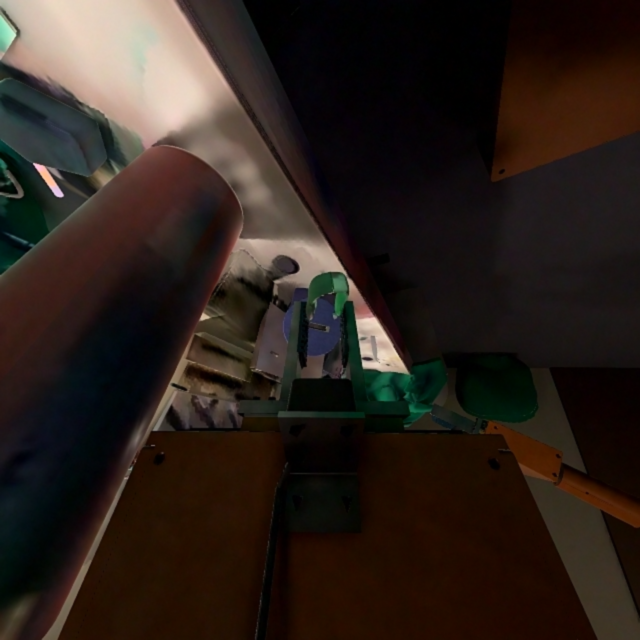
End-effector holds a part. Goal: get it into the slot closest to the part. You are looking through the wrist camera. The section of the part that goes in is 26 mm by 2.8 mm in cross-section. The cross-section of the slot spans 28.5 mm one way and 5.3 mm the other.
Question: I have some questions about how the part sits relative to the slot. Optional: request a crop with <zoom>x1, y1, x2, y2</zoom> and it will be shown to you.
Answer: <zoom>280, 260, 380, 360</zoom>
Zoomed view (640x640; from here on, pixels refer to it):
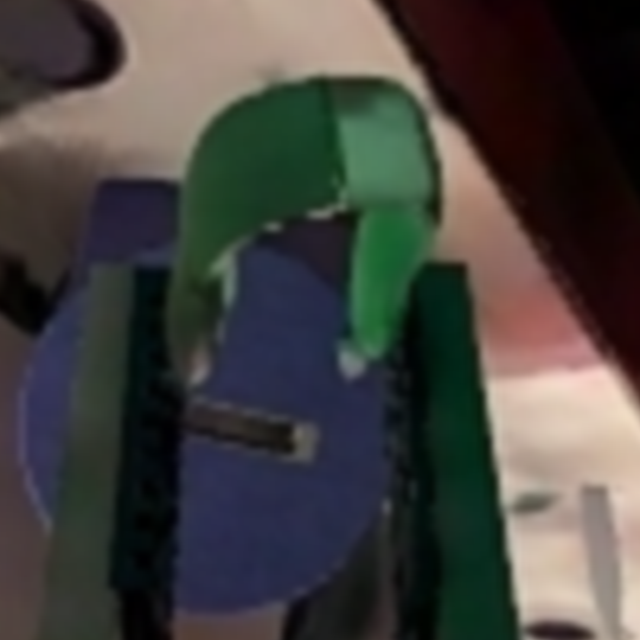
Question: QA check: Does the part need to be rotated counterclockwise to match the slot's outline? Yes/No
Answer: No
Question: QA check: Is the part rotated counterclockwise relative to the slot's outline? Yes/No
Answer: Yes
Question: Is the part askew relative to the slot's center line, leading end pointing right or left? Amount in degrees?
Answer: right, 6 degrees
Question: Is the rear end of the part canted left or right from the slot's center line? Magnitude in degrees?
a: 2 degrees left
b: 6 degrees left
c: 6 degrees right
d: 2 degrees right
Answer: b
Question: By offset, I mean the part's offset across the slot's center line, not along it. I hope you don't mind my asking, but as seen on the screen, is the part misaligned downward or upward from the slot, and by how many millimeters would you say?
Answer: Upward, 1.8 mm
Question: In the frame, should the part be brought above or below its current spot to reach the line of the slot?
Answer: Below
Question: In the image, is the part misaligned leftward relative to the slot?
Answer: No
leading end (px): (267, 392)
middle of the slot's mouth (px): (213, 422)
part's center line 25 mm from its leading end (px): (274, 366)
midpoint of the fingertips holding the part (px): (279, 331)
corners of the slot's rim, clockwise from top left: (133, 387), (299, 425), (293, 456), (126, 418)
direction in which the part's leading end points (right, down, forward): [-0.02, 0.14, 0.99]
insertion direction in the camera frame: [-0.13, 0.16, 0.98]
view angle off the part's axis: 8 degrees
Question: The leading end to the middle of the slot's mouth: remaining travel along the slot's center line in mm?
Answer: Can't tell exactly from nearly end-on: probably 16 to 39 mm. A side view would settle it.
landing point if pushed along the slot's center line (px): (249, 412)
